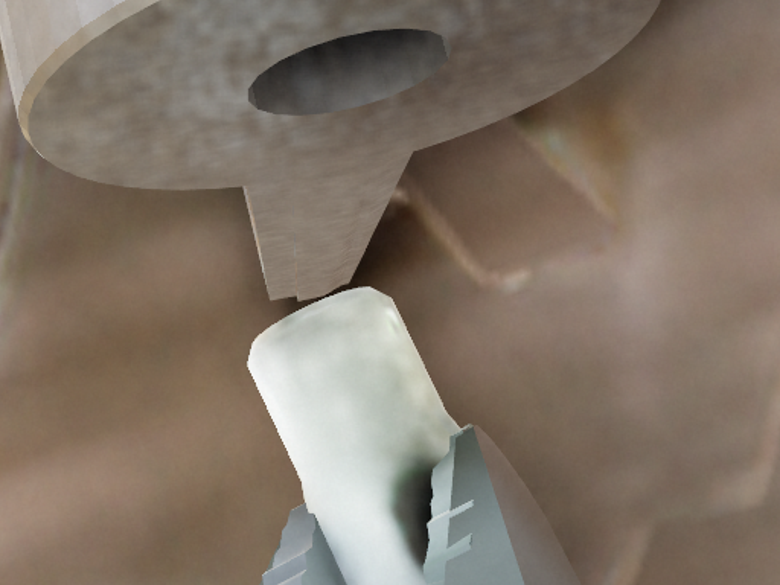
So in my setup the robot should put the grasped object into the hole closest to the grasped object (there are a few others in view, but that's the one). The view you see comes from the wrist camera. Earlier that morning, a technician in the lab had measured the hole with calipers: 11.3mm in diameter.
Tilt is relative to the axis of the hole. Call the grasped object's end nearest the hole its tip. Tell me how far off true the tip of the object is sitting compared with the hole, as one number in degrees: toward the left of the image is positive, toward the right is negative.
11.4°
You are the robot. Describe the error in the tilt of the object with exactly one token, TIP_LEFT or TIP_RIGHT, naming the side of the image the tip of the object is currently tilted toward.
TIP_LEFT
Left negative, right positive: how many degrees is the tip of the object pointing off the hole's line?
-11.4°
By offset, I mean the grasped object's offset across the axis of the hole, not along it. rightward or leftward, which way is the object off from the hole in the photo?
leftward
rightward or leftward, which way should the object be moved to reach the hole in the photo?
rightward
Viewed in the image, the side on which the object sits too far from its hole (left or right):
Left
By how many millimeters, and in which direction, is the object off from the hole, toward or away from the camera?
4.6 mm away from the camera
